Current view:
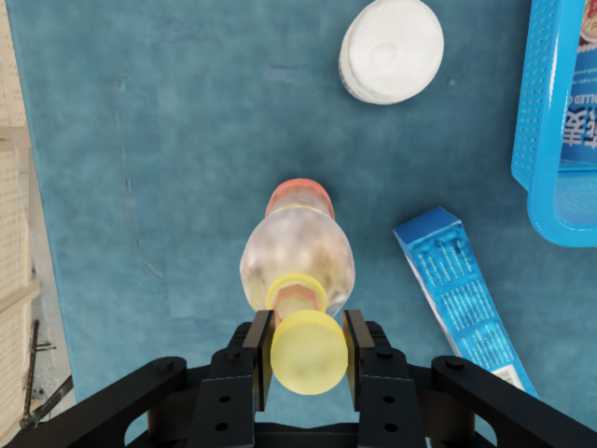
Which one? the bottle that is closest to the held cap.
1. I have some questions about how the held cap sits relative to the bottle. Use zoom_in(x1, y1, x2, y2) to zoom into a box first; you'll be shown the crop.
zoom_in(200, 260, 350, 410)
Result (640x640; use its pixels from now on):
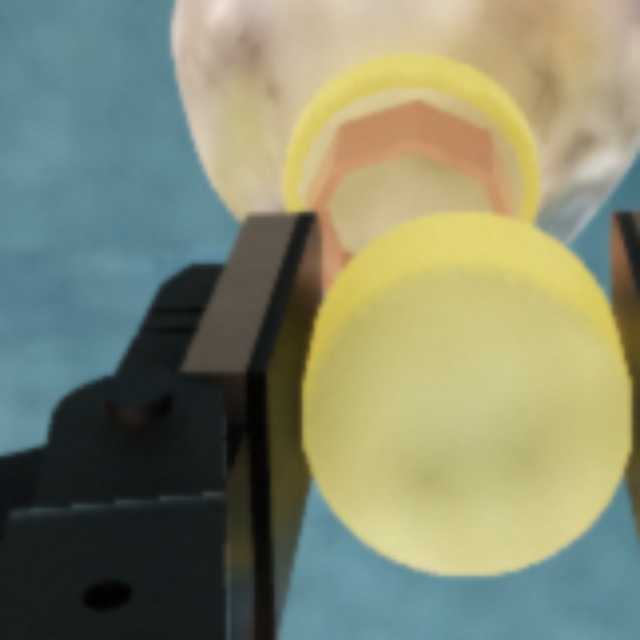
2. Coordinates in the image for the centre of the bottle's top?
(409, 240)
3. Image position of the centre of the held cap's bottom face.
(465, 354)
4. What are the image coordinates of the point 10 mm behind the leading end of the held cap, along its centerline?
(466, 405)
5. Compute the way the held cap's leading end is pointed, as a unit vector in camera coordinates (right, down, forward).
[0.01, -0.13, 0.99]
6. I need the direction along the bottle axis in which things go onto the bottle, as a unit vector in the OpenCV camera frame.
[0.01, -0.28, 0.96]
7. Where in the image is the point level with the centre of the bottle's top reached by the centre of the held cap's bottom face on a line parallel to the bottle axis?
(462, 233)
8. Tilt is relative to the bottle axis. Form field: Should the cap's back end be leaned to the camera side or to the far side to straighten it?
The back end should be leaned 8° to the far side.
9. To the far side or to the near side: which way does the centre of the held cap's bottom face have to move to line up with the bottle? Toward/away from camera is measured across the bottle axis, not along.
far side
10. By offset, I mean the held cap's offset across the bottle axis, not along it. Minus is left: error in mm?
6 mm
